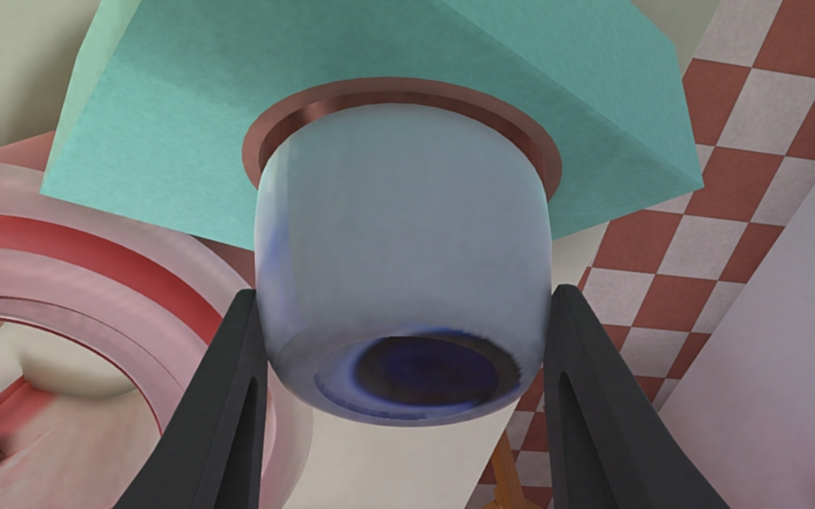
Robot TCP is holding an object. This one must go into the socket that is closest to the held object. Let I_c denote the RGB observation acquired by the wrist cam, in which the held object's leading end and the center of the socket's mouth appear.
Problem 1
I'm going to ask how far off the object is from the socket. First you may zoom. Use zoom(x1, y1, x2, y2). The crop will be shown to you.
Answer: zoom(200, 0, 700, 500)
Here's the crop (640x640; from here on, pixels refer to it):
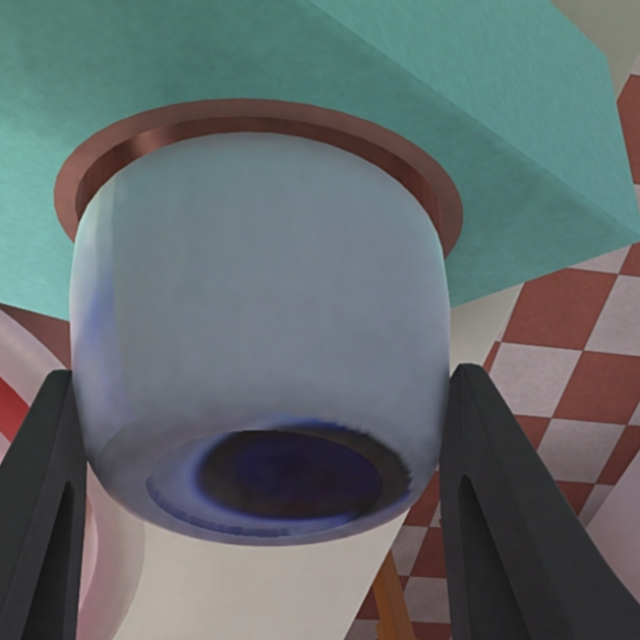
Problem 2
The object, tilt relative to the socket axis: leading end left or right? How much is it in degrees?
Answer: left, 1.3°
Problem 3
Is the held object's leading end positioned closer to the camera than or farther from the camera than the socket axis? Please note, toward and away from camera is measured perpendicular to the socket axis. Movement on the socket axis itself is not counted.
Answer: closer
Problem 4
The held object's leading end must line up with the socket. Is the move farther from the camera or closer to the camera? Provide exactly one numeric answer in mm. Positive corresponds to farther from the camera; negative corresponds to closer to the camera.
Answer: 1
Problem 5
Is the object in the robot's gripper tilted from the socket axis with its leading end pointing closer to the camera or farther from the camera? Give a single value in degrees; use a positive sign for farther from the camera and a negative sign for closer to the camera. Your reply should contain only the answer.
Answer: 16.0
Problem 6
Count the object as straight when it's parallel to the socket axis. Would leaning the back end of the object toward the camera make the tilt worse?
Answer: Yes
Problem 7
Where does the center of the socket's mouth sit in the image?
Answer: (259, 241)
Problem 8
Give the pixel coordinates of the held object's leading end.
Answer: (260, 287)
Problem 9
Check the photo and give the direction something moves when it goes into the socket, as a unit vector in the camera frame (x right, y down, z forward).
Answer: [0.01, -0.93, 0.37]
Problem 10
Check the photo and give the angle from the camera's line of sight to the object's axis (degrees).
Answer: 49.4°
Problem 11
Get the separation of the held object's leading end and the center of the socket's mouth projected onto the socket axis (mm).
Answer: 9 mm
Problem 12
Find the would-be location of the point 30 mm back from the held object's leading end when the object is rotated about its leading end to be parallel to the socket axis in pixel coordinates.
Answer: (258, 459)
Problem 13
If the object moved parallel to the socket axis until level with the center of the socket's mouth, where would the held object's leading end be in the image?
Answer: (260, 239)
